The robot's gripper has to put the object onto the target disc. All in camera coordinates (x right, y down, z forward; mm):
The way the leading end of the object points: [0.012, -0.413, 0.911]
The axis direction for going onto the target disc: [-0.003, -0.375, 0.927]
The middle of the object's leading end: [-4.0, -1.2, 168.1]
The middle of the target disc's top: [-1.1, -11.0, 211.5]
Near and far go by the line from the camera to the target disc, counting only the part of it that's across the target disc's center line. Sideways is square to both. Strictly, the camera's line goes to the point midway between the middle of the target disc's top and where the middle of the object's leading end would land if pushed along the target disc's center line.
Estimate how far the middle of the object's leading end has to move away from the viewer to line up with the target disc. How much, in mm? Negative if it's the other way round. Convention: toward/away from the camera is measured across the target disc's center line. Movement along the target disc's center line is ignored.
7.1
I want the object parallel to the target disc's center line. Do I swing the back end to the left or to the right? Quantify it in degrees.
0.8 degrees right
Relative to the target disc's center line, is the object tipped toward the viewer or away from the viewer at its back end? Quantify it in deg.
2.4 degrees away
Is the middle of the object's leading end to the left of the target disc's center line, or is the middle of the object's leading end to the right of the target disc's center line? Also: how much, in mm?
3.3 mm left
